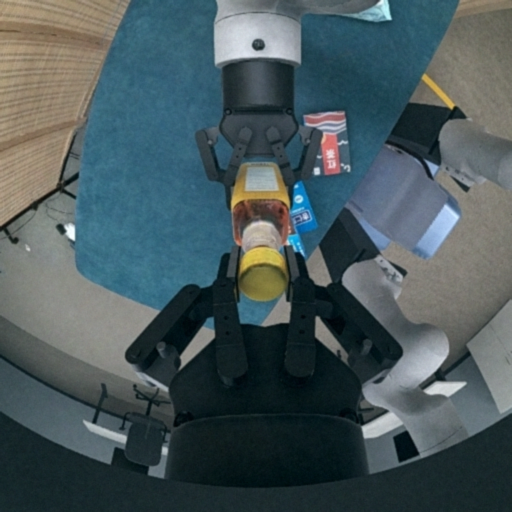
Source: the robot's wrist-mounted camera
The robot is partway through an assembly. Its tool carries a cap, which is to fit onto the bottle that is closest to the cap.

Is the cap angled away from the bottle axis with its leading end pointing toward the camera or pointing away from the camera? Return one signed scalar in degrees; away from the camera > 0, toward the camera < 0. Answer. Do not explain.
-0.6
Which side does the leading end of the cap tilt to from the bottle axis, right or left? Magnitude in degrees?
0.1° right
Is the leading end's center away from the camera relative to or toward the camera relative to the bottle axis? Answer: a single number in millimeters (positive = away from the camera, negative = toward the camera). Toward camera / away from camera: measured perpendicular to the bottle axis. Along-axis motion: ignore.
-6.8
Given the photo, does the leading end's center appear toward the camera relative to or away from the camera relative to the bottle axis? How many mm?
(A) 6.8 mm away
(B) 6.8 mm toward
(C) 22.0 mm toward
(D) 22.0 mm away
B
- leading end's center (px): (262, 265)
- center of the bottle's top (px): (262, 256)
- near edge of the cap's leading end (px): (261, 246)
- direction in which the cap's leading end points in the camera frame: [0.00, -0.57, 0.82]
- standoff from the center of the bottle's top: 19.8 mm
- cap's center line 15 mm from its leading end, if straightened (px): (263, 278)
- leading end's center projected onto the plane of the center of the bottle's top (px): (262, 249)
